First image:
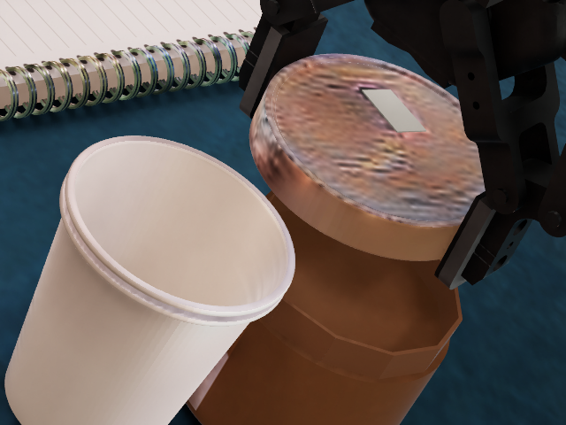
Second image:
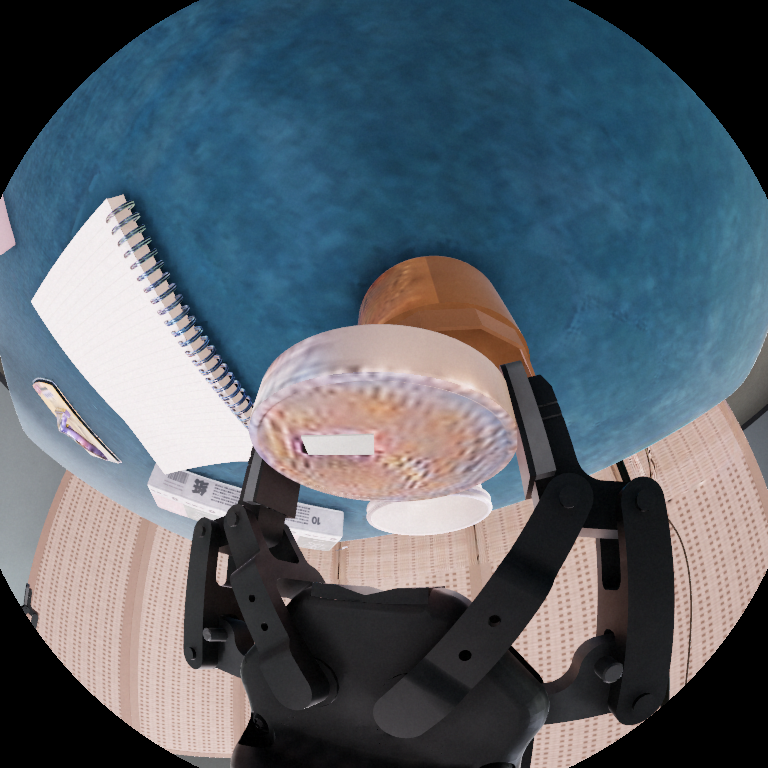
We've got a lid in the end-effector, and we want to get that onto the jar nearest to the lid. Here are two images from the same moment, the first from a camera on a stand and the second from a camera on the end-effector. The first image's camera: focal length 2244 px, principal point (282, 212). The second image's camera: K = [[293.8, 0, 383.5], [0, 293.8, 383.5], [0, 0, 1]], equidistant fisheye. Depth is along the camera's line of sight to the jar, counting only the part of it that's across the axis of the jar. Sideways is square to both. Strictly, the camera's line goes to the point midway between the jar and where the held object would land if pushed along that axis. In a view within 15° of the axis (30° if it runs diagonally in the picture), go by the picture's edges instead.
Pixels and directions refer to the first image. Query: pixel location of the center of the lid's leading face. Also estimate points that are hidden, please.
(370, 170)

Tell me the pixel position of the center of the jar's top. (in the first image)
(356, 266)

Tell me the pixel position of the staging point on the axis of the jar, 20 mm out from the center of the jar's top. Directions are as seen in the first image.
(384, 222)

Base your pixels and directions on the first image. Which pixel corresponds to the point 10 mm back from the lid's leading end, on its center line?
(381, 148)

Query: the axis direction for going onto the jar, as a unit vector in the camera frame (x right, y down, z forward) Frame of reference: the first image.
[-0.42, 0.70, 0.58]

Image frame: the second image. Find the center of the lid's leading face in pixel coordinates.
(384, 422)

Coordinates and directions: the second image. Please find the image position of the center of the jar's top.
(447, 403)

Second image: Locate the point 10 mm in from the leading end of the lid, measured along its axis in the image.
(383, 449)

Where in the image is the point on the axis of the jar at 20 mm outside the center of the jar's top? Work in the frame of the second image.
(454, 444)

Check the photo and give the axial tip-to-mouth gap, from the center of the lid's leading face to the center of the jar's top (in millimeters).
17.6 mm

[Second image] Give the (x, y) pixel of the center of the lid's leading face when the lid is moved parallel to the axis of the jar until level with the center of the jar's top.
(384, 385)

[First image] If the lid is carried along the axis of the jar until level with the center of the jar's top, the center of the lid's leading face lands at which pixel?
(347, 209)

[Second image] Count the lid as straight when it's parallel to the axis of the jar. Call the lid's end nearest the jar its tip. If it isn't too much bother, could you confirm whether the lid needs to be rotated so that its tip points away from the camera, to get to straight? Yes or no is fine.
Yes

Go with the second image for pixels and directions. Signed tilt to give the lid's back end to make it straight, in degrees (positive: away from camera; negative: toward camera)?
-4.6°

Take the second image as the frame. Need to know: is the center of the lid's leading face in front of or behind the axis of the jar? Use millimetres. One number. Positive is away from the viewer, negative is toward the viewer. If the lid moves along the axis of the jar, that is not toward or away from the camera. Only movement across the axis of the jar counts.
-13.8

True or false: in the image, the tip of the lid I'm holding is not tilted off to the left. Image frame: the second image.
True

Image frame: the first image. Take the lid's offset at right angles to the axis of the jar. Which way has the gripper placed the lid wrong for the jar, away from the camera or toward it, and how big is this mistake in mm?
Away from the camera, 24.6 mm.

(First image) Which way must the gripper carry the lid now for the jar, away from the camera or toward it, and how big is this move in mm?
Toward the camera, 24.6 mm.

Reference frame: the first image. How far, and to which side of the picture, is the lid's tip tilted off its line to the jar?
4.6° to the right

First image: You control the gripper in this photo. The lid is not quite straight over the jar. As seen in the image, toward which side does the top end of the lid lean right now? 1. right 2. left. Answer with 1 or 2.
2
